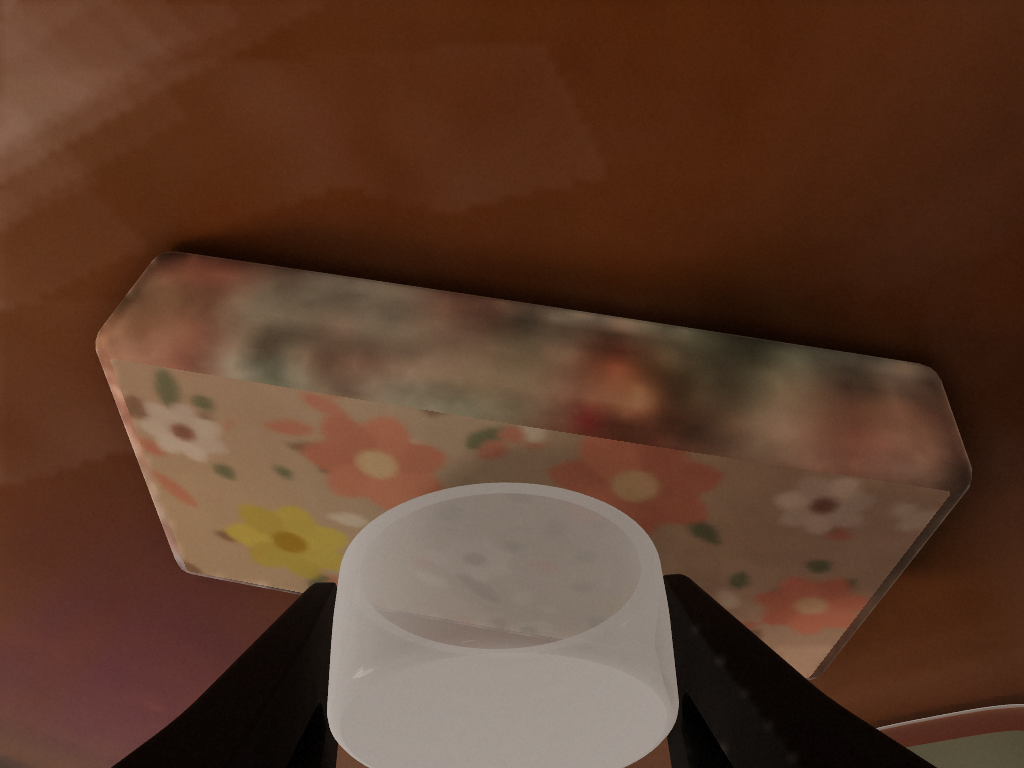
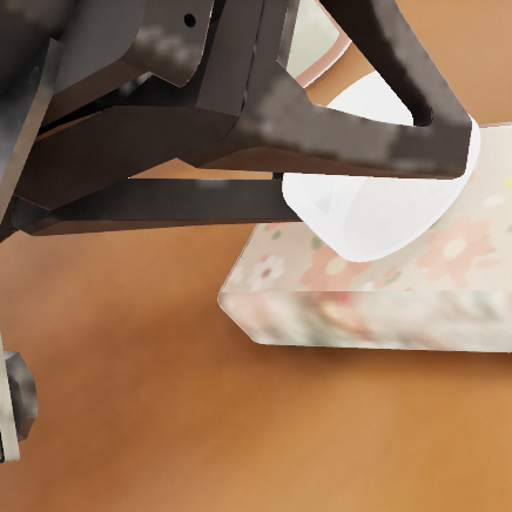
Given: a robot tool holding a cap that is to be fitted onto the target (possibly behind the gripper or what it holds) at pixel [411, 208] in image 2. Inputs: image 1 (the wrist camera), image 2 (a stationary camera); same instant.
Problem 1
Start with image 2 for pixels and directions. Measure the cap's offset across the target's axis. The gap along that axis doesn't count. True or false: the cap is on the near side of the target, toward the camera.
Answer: False
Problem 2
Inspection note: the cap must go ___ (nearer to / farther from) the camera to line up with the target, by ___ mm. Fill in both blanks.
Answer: Nearer to, 1.4 mm
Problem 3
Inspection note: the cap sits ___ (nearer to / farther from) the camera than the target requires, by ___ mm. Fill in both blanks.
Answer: Farther from, 1.4 mm
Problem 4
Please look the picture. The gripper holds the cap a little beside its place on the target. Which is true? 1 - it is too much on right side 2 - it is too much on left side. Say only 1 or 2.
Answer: 1
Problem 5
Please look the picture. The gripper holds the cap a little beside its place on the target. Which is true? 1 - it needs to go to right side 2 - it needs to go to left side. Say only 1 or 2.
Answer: 2
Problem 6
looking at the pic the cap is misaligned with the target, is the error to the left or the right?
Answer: to the right
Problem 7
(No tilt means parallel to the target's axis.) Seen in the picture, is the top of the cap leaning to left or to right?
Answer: left
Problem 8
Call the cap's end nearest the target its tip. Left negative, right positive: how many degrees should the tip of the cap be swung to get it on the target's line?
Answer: -7°
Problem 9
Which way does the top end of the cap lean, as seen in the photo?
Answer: Left
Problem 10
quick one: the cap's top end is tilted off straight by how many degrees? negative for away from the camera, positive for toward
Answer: -6°
